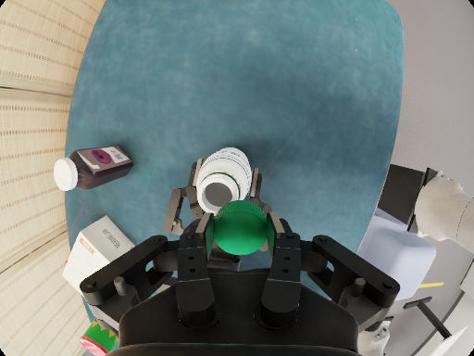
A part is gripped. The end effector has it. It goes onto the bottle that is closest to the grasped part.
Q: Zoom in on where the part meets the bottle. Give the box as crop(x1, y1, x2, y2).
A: crop(180, 140, 320, 280)
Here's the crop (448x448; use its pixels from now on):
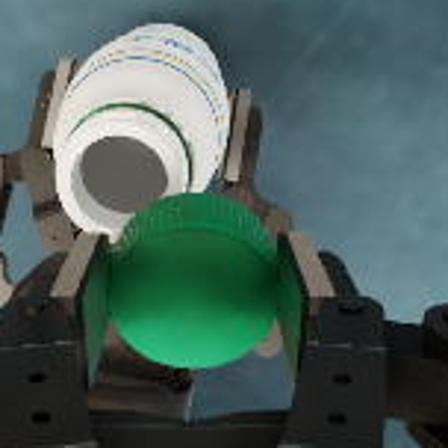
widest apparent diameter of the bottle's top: 130 px
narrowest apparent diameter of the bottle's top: 123 px
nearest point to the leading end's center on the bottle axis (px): (114, 196)
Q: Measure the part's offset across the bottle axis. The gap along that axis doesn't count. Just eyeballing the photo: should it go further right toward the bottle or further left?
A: It should go further left.
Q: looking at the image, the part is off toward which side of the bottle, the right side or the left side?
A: the right side
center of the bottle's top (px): (119, 183)
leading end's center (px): (193, 266)
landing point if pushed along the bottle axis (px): (194, 250)
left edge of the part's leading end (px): (112, 252)
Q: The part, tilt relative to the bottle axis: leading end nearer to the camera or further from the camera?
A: nearer
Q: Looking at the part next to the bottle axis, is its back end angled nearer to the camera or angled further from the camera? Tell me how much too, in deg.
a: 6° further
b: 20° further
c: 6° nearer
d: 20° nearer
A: a
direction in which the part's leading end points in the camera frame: [0.02, -0.31, 0.95]
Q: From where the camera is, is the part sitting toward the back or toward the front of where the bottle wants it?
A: back
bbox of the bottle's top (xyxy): [55, 119, 184, 244]
